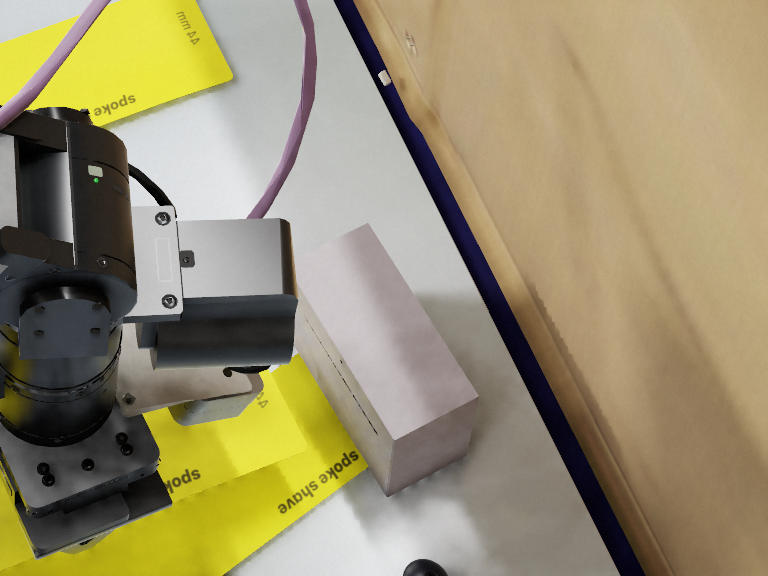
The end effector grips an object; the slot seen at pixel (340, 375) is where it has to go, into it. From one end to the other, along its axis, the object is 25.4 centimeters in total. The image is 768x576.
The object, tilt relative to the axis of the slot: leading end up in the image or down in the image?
Down
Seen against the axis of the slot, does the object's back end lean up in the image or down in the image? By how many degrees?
Up, 6°
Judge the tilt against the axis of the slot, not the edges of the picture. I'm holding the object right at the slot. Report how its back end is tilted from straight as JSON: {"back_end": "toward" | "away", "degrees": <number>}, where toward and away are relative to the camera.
{"back_end": "toward", "degrees": 5}
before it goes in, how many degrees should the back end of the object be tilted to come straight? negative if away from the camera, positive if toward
-5°
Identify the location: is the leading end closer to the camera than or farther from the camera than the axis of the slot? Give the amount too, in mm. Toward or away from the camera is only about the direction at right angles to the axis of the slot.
Hard to tell from this view: somewhere between 11.0 mm farther and 22.0 mm farther. A closer look or another angle would help.
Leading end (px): (278,388)
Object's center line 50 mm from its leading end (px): (189,422)
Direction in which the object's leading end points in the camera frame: [0.88, -0.33, 0.34]
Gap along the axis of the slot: 29.0 mm
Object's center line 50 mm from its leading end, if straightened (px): (192,432)
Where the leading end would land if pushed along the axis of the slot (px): (327,363)
